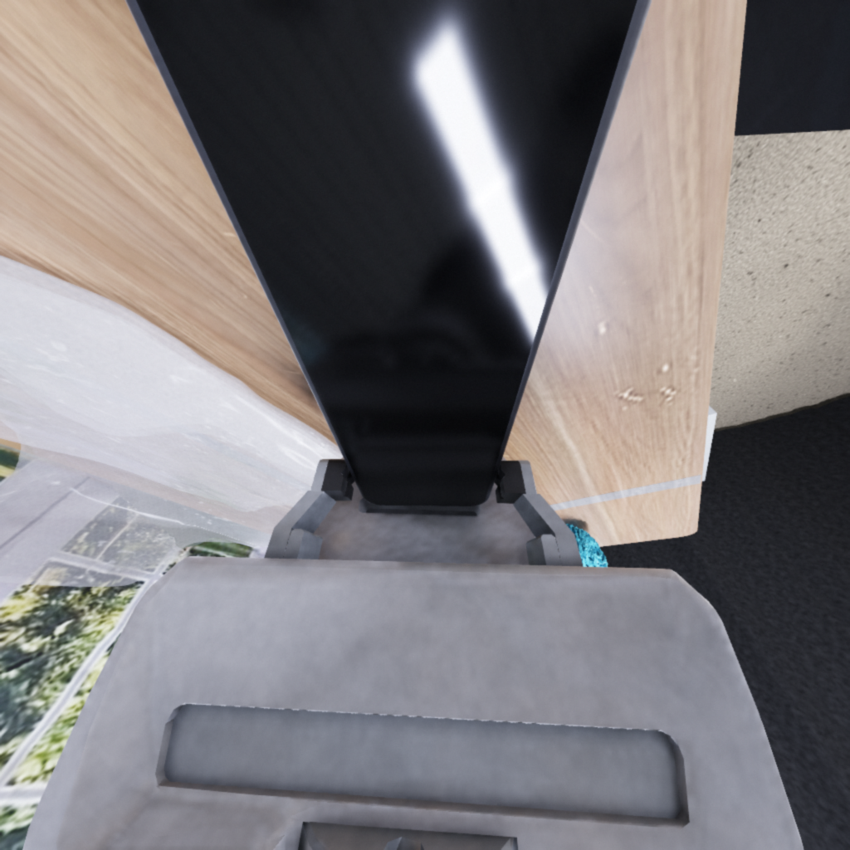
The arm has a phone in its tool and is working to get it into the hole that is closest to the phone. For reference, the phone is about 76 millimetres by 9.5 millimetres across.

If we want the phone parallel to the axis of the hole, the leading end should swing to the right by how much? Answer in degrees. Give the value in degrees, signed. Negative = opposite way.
1
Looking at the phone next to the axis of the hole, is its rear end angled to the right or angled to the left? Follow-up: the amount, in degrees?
1° right
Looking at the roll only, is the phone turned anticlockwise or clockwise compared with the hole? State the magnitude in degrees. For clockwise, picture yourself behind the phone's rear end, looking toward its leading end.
2° anticlockwise
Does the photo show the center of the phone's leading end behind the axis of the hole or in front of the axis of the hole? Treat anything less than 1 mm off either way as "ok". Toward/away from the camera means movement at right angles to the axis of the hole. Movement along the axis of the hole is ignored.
behind
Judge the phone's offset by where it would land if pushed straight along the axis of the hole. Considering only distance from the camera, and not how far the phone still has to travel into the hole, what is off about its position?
It is too far from the camera
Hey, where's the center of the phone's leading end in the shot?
[425, 500]
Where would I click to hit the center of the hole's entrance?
[418, 506]
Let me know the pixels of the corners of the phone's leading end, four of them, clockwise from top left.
[377, 494], [474, 494], [476, 507], [375, 506]
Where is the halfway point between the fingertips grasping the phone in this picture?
[423, 461]
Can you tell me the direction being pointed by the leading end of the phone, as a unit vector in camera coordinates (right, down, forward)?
[0.04, 0.68, 0.74]
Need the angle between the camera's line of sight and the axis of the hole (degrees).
25
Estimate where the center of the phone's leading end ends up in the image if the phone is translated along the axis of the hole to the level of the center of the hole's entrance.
[425, 502]
